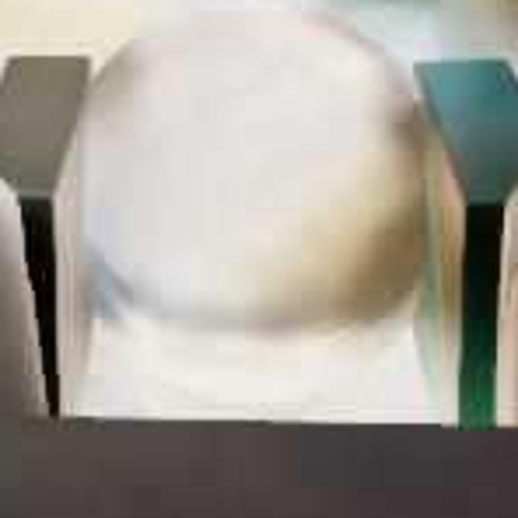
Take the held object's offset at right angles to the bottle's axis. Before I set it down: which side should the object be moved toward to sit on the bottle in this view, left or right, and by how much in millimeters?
Right, 2 millimeters
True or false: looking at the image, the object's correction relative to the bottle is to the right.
True
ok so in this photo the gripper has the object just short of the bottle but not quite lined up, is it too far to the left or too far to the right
too far to the left
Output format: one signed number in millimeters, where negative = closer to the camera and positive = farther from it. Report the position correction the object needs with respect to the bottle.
-5
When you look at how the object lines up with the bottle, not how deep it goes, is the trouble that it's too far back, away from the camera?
Yes
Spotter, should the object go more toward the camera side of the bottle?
Yes
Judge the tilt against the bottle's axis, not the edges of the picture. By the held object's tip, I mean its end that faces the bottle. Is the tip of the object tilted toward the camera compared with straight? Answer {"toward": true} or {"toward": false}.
{"toward": false}
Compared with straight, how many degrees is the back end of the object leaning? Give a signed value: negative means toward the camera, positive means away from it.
-5°
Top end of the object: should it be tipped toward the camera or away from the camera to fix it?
away
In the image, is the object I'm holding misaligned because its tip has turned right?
Yes
